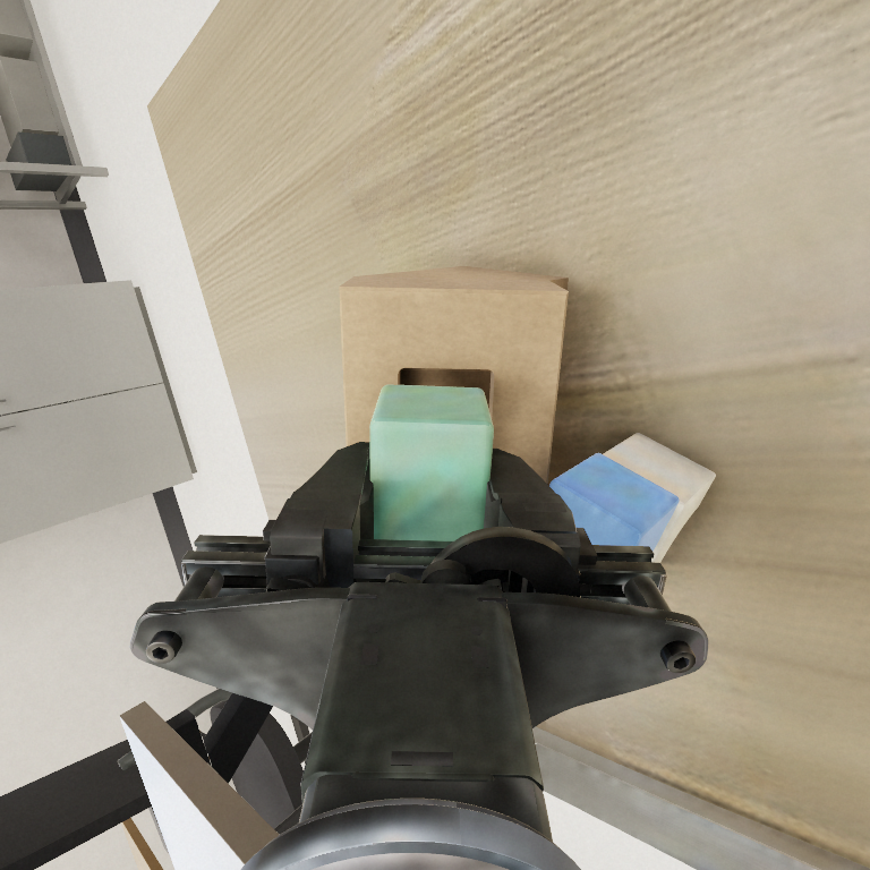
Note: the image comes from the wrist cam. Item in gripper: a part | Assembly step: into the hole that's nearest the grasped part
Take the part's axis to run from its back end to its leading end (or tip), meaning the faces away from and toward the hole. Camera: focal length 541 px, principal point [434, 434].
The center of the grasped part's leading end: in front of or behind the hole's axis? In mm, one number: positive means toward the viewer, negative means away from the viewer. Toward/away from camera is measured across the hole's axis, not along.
0
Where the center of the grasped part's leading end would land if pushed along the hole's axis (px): [430, 457]
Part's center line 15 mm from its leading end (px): [429, 502]
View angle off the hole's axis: 24 degrees
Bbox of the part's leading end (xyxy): [381, 382, 485, 560]
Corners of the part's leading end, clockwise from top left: [381, 382], [485, 386], [472, 560], [381, 557]
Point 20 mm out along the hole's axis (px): [444, 484]
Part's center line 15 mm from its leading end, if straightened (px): [429, 501]

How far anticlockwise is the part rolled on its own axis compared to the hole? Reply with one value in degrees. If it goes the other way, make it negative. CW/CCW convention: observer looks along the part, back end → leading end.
-1

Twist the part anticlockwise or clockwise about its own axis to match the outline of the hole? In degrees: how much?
1 degree anticlockwise
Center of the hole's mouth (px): [444, 456]
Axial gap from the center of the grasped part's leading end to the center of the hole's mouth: 15 mm
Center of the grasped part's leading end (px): [429, 477]
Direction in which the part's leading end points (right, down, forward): [0.01, -0.37, 0.93]

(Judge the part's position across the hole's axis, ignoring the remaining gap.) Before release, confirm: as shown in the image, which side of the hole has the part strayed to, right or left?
Left

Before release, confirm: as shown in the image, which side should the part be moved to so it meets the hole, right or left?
Right
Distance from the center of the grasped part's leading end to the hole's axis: 4 mm
